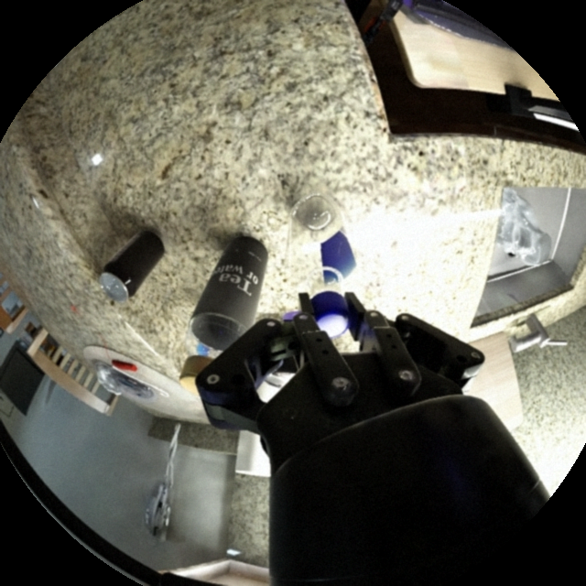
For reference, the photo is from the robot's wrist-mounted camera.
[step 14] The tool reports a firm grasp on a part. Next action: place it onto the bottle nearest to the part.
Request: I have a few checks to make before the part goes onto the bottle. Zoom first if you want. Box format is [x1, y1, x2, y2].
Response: [260, 270, 360, 370]
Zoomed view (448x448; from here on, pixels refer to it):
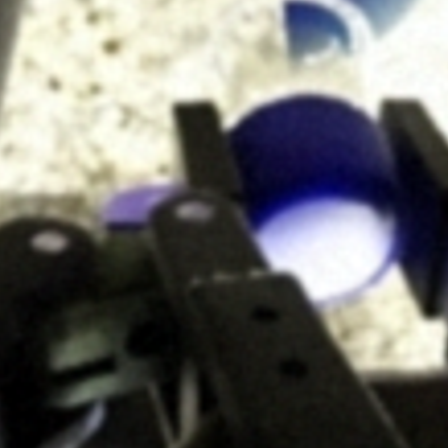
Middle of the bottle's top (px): (297, 131)
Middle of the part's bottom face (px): (299, 166)
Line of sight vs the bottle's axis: 43 degrees
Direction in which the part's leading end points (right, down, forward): [-0.04, -0.59, 0.80]
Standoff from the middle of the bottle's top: 0.0107 m
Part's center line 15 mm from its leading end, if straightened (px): (306, 235)
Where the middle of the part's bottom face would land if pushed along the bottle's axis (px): (295, 122)
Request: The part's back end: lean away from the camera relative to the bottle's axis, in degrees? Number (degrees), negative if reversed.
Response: -4
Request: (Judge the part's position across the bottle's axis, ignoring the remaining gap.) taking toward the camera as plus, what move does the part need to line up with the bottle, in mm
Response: -2.2 mm
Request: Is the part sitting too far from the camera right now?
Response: No
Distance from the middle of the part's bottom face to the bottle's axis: 0.0022 m
